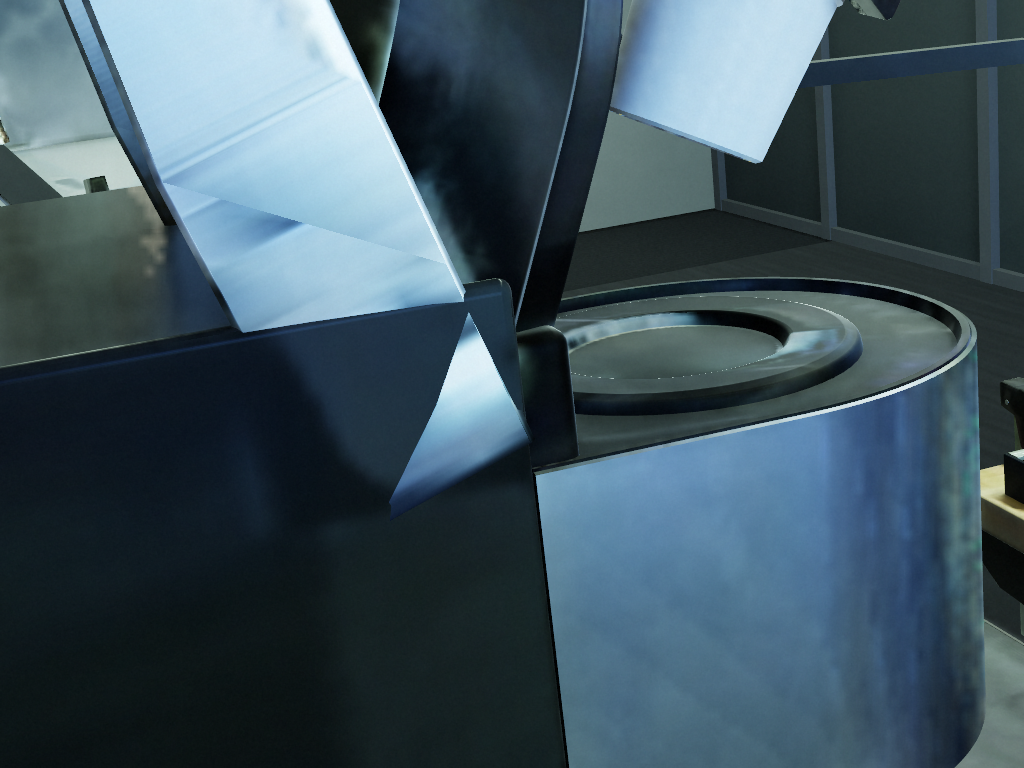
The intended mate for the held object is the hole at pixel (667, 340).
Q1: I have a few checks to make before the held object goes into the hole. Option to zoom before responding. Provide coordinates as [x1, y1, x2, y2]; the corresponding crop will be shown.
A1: [440, 0, 980, 540]
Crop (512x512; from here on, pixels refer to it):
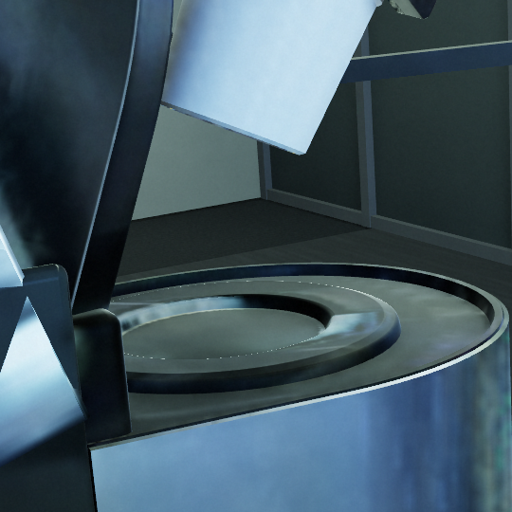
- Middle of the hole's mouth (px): [215, 322]
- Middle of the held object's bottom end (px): [229, 129]
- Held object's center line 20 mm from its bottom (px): [260, 46]
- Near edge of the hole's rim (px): [216, 356]
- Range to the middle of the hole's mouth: 32.9 cm
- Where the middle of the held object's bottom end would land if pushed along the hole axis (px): [242, 312]
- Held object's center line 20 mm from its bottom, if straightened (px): [222, 41]

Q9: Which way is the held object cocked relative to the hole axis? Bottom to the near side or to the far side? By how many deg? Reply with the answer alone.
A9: 8.1° to the near side

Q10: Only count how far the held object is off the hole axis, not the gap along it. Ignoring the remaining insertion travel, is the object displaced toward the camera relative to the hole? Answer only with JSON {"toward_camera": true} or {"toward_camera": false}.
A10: {"toward_camera": false}

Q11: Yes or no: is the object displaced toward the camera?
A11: No

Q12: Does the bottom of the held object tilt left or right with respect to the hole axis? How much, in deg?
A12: 25.2° left

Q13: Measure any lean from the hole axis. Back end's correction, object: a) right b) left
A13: b
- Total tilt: 26.4°
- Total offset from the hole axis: 9.9 mm
